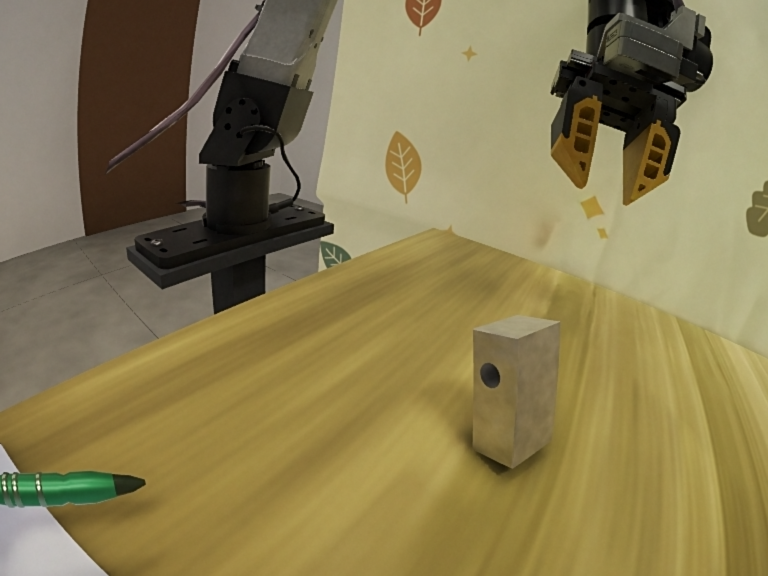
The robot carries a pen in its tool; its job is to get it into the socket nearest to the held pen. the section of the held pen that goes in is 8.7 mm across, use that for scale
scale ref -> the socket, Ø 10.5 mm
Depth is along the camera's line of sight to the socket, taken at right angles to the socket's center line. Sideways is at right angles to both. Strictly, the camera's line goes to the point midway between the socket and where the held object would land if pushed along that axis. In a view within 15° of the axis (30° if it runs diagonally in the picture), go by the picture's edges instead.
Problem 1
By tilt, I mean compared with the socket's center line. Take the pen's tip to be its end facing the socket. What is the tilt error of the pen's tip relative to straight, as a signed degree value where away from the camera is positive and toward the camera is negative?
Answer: +14.6°
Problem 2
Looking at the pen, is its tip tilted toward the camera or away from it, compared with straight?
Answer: away
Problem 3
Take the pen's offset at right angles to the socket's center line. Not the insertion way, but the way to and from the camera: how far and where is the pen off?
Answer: 4.9 mm too far from the camera
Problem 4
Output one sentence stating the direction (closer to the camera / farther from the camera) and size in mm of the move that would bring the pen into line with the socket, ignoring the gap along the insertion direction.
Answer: Move it 4.9 mm closer to the camera.
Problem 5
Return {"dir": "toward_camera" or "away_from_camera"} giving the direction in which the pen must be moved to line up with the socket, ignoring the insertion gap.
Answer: {"dir": "toward_camera"}
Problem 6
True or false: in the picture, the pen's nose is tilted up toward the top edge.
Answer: False
